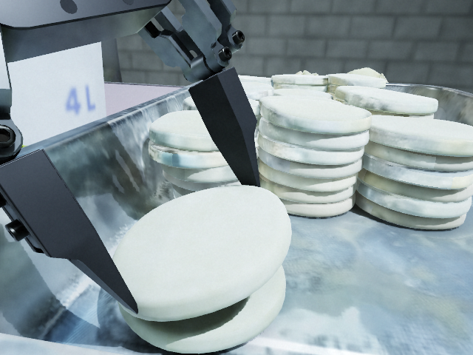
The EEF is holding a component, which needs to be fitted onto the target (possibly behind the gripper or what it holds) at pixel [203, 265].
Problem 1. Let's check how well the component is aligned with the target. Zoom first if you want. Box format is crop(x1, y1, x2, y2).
crop(50, 75, 330, 355)
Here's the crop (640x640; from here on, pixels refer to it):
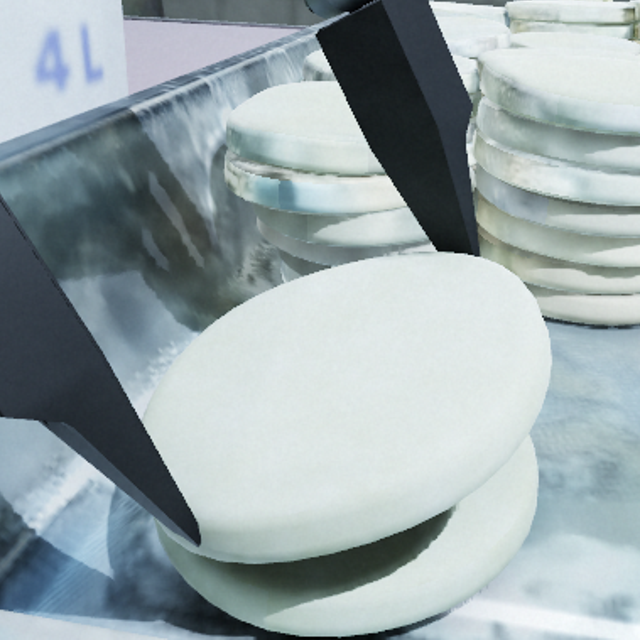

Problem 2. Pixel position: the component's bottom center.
x=351, y=391

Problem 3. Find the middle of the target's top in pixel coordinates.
x=350, y=436

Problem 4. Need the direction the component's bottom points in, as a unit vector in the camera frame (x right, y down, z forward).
[0.24, 0.87, 0.44]

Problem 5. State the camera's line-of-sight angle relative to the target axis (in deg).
50.5 degrees

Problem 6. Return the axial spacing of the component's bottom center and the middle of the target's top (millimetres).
14.8 mm

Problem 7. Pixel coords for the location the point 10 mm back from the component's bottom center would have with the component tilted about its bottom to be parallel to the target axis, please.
x=350, y=345

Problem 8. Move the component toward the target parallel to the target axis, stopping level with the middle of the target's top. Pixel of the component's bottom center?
x=352, y=454

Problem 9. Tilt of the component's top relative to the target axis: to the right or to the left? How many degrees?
Left, 15.8 degrees

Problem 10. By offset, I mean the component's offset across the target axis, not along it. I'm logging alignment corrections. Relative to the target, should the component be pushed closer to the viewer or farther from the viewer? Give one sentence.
It should be pushed farther from the viewer.

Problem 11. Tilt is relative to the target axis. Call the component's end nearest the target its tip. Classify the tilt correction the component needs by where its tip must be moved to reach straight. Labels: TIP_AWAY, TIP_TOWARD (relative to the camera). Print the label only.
TIP_TOWARD

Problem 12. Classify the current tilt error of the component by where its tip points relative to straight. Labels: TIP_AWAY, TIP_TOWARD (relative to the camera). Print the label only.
TIP_AWAY
